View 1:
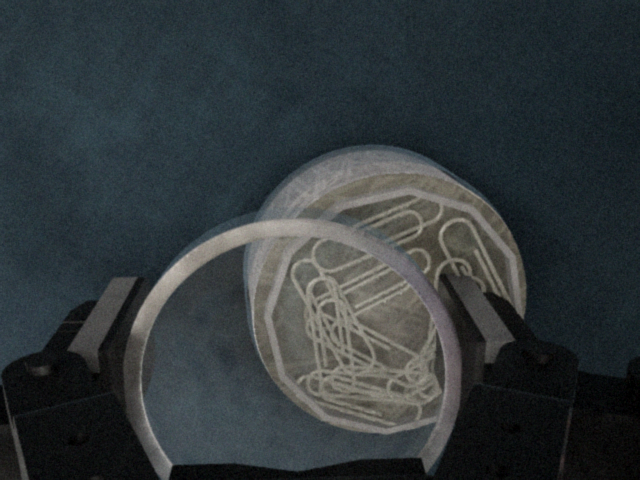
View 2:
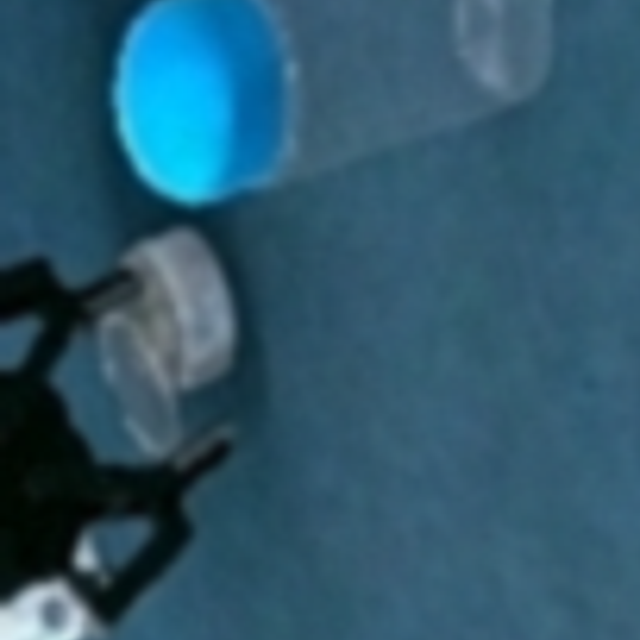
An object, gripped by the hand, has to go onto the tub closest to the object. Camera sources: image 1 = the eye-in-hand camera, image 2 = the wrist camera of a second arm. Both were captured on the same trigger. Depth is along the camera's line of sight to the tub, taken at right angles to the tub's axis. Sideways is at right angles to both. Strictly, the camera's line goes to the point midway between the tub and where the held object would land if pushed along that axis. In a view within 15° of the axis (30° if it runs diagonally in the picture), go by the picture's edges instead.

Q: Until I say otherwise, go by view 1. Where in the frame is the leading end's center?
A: [294, 360]
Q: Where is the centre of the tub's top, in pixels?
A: [397, 317]
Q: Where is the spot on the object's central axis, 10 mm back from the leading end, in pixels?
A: [294, 381]
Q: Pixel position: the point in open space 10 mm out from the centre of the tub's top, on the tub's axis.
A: [409, 337]
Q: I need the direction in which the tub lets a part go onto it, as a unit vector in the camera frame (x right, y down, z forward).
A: [-0.13, -0.29, 0.95]
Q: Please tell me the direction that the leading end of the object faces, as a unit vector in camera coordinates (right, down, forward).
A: [-0.05, -0.22, 0.97]
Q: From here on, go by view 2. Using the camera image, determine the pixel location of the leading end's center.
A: [158, 374]
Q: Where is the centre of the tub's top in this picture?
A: [144, 324]
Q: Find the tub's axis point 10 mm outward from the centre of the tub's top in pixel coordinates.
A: [126, 332]
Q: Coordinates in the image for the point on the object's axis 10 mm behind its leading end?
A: [141, 385]
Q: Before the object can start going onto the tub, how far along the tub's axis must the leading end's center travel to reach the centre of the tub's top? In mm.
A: 6 mm
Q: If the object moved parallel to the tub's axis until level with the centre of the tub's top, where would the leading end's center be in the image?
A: [169, 368]
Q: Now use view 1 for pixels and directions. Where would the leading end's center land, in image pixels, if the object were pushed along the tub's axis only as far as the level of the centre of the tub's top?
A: [291, 346]
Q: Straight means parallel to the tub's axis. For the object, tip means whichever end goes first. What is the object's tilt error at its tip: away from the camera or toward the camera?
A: The tip is off by 5° away from the camera.
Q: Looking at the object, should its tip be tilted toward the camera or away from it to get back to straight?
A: toward
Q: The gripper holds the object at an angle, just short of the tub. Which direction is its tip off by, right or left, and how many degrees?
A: Right, 3 degrees
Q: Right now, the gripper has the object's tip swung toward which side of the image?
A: Right
